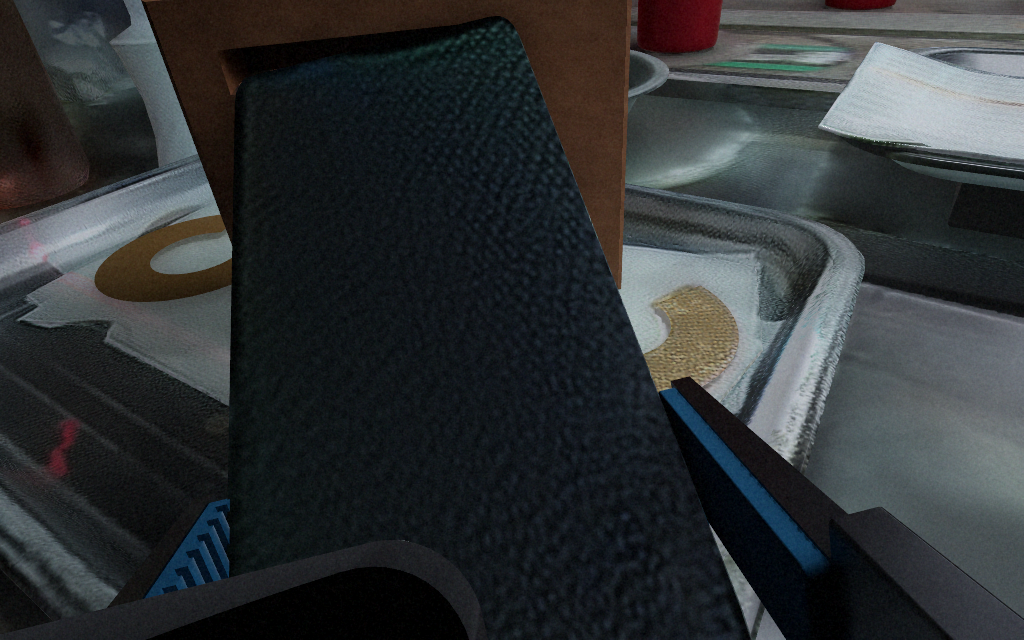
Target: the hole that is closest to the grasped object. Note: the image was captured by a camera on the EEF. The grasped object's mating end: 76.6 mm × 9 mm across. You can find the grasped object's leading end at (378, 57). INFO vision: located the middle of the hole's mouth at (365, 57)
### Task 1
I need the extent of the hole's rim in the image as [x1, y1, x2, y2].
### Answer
[216, 20, 501, 95]
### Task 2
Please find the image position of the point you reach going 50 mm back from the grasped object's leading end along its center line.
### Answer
(401, 193)
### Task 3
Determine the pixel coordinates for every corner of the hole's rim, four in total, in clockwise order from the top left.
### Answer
(216, 50), (498, 20), (501, 63), (230, 95)
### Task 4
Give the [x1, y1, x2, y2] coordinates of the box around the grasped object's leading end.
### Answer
[244, 11, 505, 100]
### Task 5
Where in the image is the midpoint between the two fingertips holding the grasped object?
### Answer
(455, 479)
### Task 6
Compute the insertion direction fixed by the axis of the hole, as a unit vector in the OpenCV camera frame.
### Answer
[-0.18, -0.55, 0.82]
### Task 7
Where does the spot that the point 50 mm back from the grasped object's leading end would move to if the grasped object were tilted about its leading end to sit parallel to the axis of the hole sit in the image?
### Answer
(379, 103)
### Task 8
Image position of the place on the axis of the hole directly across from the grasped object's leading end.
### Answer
(364, 65)
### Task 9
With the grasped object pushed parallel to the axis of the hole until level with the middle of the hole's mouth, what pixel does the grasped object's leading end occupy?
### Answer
(378, 49)
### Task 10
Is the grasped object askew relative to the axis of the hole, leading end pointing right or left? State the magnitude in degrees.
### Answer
left, 3°
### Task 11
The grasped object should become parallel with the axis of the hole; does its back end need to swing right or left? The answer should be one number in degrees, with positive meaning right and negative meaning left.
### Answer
-3
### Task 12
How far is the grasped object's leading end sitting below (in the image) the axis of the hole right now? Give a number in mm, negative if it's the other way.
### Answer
-2.0
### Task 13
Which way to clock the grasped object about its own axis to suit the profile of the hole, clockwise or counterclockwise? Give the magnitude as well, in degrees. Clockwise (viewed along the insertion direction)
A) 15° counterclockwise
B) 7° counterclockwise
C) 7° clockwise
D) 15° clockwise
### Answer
C
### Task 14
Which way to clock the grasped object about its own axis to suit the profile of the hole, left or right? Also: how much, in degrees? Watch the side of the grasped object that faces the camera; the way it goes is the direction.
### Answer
right, 7°
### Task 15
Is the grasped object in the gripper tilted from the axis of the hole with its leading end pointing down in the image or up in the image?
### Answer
up
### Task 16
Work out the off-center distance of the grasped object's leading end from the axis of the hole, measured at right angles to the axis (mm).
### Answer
4.4 mm
